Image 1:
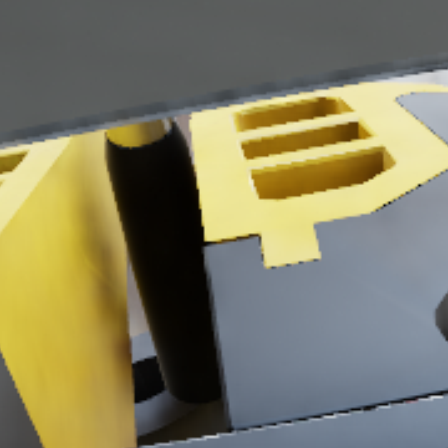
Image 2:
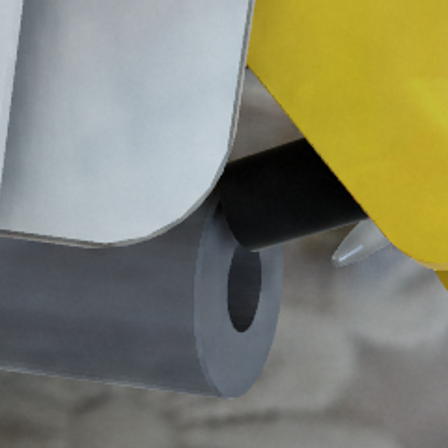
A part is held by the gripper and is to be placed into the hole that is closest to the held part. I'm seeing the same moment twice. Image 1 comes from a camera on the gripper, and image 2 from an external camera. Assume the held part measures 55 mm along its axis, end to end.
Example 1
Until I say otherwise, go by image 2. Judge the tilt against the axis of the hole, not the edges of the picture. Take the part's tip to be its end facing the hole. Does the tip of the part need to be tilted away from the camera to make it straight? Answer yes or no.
no

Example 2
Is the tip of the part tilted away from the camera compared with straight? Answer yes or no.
yes

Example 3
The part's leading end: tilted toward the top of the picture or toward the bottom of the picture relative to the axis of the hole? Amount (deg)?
Down, 17°

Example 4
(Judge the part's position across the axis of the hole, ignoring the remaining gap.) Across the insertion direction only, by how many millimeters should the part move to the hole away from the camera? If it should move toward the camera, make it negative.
+7.9 mm

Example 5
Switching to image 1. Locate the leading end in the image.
[201, 373]

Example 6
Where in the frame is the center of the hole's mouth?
[141, 380]

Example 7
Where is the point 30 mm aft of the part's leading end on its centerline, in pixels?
[156, 196]

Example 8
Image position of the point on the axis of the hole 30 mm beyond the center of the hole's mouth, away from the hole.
[55, 194]

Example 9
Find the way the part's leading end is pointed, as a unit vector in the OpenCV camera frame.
[0.15, 0.76, 0.63]

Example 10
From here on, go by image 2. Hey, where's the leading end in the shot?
[243, 206]

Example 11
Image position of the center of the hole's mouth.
[245, 284]

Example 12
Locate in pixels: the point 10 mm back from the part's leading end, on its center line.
[323, 182]

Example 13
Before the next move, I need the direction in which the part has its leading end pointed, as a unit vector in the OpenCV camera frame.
[-0.81, 0.21, 0.54]

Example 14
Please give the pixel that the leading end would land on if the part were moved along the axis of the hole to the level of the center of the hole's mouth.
[226, 205]

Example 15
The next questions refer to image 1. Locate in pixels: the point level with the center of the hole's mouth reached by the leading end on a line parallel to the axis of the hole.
[207, 387]

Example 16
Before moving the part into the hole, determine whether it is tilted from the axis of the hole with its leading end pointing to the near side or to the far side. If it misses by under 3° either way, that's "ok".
Far side

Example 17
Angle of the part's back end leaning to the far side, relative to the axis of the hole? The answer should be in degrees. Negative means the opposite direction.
-18
